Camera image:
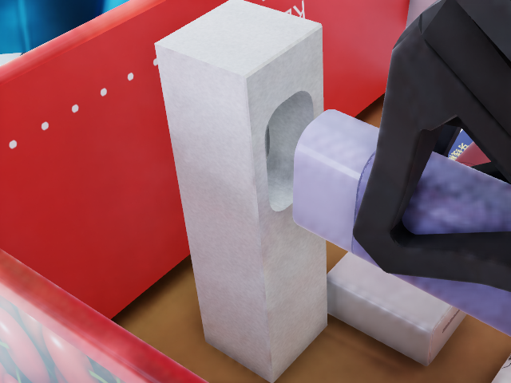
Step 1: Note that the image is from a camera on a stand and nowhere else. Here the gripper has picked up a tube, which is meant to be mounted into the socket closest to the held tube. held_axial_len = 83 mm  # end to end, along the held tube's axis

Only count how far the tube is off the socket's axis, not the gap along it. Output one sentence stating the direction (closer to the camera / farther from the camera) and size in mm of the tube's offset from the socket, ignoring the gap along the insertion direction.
The tube is 3 mm closer to the camera.

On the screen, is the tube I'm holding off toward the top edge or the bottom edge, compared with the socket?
bottom

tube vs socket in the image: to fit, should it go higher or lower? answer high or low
high

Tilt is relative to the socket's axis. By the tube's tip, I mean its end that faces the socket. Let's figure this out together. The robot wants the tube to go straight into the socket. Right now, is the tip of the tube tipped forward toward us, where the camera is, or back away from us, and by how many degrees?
Forward toward us, 3.8 degrees.

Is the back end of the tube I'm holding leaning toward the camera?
No.

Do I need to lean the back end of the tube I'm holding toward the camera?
Yes.

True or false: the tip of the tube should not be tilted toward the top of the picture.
True

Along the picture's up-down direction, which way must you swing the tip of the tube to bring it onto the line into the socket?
Downward

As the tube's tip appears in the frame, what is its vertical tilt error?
Tip tilted up
